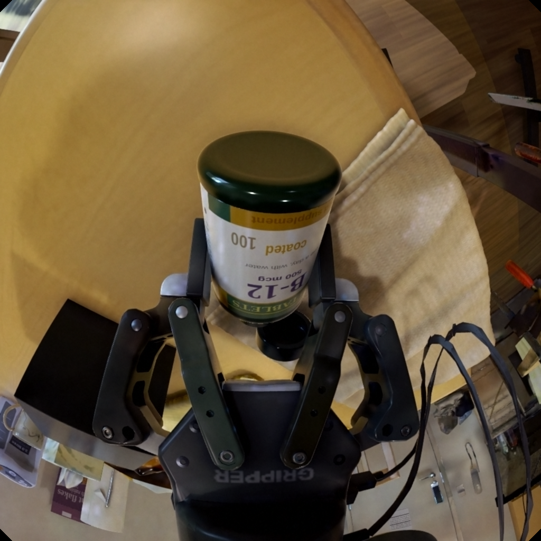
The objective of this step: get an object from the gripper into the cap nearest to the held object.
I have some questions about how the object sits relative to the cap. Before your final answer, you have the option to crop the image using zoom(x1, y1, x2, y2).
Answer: zoom(110, 110, 410, 410)
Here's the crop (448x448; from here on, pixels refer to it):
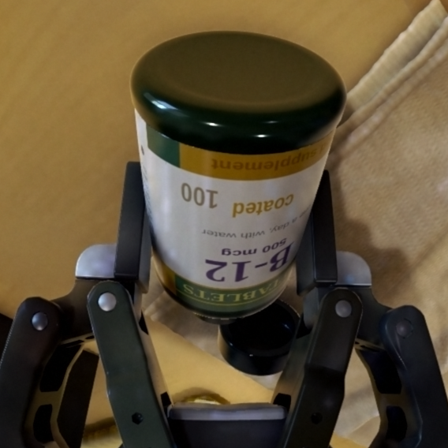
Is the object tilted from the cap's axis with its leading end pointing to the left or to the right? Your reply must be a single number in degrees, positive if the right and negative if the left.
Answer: -2
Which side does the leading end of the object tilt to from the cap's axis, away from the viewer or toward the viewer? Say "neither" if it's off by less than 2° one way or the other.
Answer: away
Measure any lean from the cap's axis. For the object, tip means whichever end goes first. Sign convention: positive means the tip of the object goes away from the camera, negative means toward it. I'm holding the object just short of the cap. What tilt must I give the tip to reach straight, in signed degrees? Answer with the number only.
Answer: -15
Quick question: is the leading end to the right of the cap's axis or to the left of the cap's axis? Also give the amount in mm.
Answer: 20 mm left
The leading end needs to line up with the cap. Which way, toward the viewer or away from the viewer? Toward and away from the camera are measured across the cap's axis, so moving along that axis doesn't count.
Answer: away
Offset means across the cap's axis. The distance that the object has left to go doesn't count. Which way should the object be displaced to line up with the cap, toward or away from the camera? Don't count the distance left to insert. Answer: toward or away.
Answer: away
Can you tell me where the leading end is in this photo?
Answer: [220, 291]
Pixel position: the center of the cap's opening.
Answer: [261, 323]
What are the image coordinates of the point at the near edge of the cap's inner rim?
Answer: [260, 350]
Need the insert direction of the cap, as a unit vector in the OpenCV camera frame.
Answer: [-0.07, 0.81, 0.59]
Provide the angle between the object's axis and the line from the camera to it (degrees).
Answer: 31
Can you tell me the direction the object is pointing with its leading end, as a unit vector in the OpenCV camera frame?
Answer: [-0.08, 0.63, 0.77]
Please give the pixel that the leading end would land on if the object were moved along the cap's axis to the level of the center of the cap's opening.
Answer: [218, 324]
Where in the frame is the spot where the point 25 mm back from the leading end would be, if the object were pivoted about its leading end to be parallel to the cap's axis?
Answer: [223, 243]
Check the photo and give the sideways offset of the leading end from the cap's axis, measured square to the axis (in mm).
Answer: 20
